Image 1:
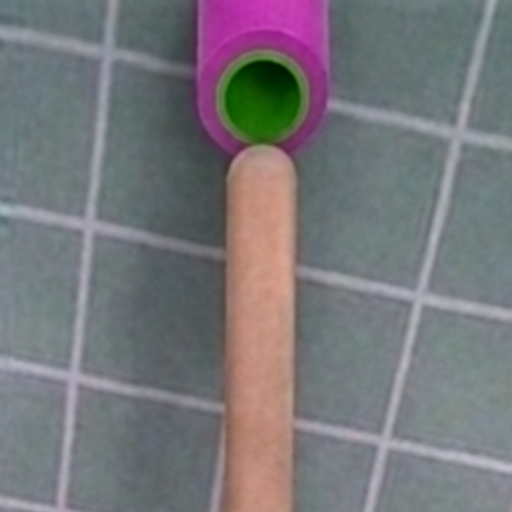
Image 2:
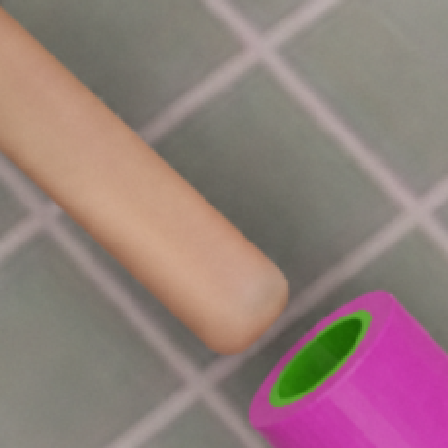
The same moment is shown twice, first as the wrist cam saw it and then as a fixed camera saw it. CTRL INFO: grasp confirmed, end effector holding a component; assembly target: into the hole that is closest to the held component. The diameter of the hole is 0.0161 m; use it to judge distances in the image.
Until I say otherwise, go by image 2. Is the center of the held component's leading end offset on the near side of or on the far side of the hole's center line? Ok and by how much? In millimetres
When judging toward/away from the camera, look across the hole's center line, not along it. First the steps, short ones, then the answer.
Image 2: leading end at [264, 327], hole at [319, 358]
Image 1: leading end at [262, 162], hole at [262, 100]
Let g be the gap along the axis, d the offset away from image 2's camera, and s the offset to the right in image 2
s ≈ -2.7 mm
In image 2 it looks 8.9 mm out along the axis: 0.95 g + 0.3 d = 8.9
In image 1 it looks 10.3 mm out along the axis: 0.65 g + 0.7 d - 0.29 s = 10.3
Solving: g = 7.2 mm, d = 6.9 mm
Answer: far side, 6.9 mm
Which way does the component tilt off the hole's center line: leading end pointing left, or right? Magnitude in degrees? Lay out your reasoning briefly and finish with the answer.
Leading end at [264, 327]
30 mm back along its center line: [114, 186]
If it were straight, that would be at [126, 181]
The difference has a component of 12.2 px left
At about 6.95 px/mm, that's 12.2 / 6.95 = 1.8 mm
Its back end leans asin(1.8 / 30) = 3° that way, so its leading end points right
Answer: right, 3 degrees
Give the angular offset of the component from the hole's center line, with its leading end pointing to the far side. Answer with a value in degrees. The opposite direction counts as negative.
-9
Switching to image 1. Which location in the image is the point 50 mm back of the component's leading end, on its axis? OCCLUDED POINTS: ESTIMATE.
[259, 392]
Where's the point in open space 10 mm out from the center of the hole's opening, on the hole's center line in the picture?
[262, 141]
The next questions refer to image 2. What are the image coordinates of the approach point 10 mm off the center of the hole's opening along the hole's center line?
[274, 310]
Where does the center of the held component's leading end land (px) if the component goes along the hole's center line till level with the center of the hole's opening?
[296, 361]
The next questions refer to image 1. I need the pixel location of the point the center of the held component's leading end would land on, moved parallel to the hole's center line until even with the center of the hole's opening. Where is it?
[262, 134]
